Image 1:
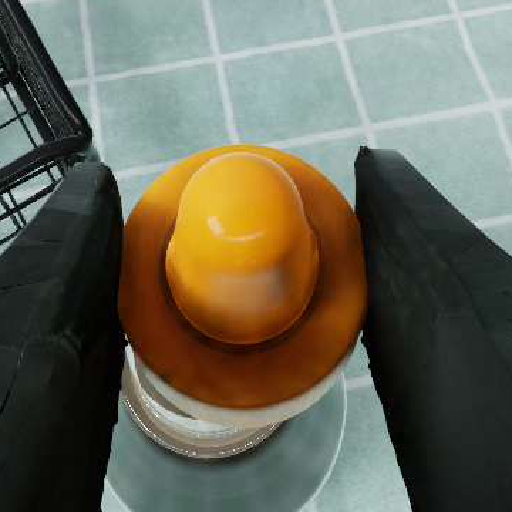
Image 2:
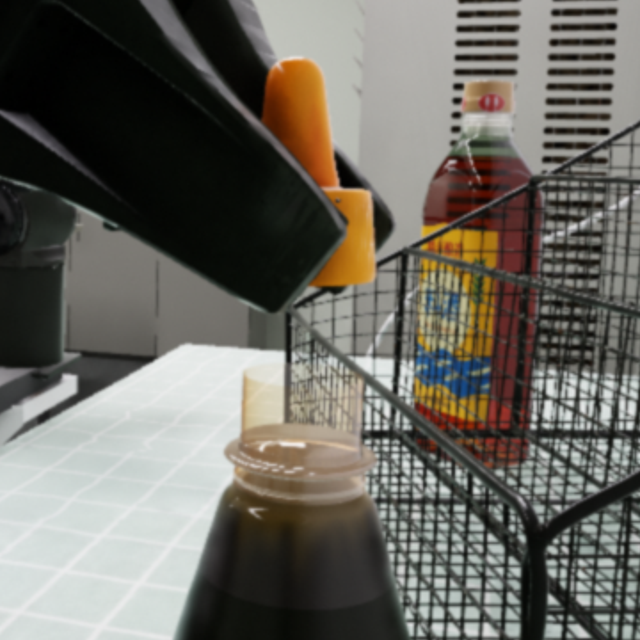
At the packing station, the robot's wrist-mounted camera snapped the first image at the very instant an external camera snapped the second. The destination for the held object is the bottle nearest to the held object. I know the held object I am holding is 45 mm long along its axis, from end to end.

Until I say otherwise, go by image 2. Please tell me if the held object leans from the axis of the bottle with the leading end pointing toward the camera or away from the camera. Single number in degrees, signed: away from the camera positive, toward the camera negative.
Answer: -1
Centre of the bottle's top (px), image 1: [209, 345]
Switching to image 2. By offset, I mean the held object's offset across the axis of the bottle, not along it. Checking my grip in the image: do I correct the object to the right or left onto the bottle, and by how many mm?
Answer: Right, 2 mm
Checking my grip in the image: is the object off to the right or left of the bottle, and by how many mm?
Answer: Left, 2 mm
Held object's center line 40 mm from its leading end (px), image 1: [240, 213]
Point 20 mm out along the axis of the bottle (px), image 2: [304, 345]
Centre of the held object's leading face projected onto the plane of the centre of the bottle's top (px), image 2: [290, 445]
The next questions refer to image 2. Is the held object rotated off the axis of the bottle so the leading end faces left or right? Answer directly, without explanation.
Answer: Right
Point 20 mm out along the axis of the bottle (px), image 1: [206, 318]
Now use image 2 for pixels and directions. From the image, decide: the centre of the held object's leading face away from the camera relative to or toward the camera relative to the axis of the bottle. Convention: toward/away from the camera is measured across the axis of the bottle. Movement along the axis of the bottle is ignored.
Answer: Toward
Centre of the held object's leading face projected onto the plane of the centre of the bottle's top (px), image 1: [242, 345]
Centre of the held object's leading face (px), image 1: [243, 295]
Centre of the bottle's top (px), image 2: [300, 439]
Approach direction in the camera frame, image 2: [-0.03, 1.00, 0.10]
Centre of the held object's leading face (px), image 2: [296, 280]
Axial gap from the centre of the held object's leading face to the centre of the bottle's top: 3.4 cm
